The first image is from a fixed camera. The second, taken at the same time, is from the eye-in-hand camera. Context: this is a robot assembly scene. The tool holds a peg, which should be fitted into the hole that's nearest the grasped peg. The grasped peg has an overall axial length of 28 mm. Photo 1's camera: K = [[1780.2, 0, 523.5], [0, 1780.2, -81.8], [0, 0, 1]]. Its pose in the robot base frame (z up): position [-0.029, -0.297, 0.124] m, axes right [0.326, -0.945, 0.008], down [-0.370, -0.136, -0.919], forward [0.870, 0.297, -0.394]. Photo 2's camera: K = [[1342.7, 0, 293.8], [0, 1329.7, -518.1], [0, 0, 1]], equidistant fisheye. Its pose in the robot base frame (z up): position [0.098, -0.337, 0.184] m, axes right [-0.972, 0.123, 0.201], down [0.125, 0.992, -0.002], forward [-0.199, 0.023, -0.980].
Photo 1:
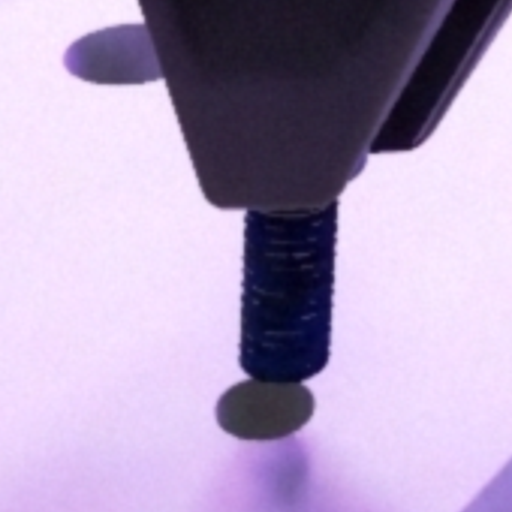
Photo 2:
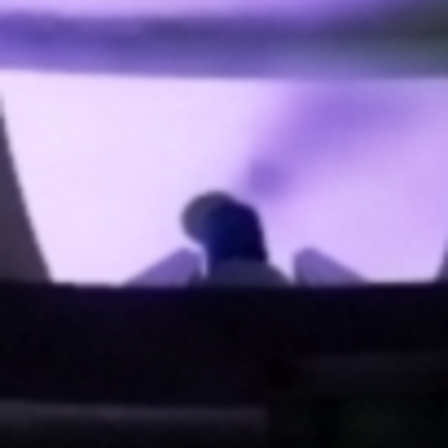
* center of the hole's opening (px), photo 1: (264, 406)
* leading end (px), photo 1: (284, 360)
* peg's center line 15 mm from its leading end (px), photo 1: (291, 210)
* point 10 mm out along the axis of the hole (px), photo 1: (259, 315)
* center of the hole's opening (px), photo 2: (214, 219)
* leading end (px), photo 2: (230, 224)
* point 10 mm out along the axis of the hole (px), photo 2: (225, 256)
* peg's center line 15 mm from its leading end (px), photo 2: (240, 279)
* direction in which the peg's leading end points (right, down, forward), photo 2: [-0.12, 0.05, 0.99]
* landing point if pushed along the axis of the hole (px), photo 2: (222, 199)
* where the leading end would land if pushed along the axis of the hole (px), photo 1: (287, 425)

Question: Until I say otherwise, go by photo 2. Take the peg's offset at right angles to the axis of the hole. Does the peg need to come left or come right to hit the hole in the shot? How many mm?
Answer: Left, 2.0 mm

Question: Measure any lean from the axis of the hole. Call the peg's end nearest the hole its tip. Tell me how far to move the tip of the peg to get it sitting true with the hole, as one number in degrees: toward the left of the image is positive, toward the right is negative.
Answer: 4°

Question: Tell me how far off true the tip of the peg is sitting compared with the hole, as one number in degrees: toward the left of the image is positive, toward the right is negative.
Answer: -4°

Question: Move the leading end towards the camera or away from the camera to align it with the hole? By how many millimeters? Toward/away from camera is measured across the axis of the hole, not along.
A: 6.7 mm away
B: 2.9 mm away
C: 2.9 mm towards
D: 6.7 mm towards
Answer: B

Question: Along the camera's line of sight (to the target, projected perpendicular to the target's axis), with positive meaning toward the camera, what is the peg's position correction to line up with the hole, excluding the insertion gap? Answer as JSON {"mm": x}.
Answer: {"mm": -2.9}

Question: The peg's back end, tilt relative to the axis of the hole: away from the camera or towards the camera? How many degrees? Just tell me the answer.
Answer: towards, 4°
